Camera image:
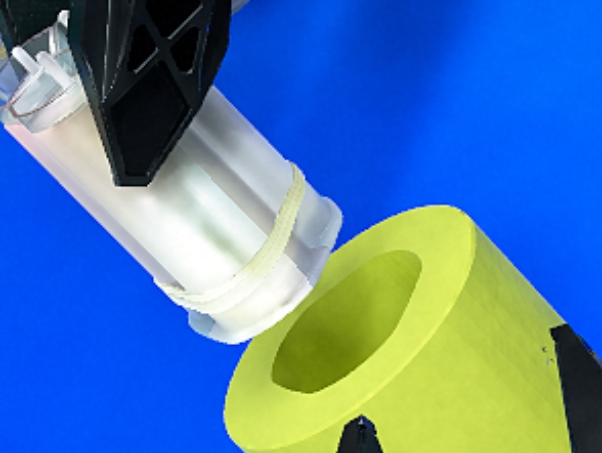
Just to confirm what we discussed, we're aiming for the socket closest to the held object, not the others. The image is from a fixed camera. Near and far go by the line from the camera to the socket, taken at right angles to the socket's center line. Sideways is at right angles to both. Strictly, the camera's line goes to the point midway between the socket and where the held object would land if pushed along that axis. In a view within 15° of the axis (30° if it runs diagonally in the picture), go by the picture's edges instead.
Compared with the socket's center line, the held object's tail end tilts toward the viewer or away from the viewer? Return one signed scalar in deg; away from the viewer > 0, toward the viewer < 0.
-4.0
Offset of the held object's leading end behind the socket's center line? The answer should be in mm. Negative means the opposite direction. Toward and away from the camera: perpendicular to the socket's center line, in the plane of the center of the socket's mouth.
4.4
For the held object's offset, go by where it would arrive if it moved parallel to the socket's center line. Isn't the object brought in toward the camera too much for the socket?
No
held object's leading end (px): (268,273)
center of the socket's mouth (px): (346,322)
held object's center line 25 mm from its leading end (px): (187,191)
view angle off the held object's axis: 63.8°
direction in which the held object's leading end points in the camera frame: [0.56, 0.64, 0.52]
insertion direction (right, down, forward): [0.59, 0.66, 0.46]
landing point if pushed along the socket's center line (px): (324,331)
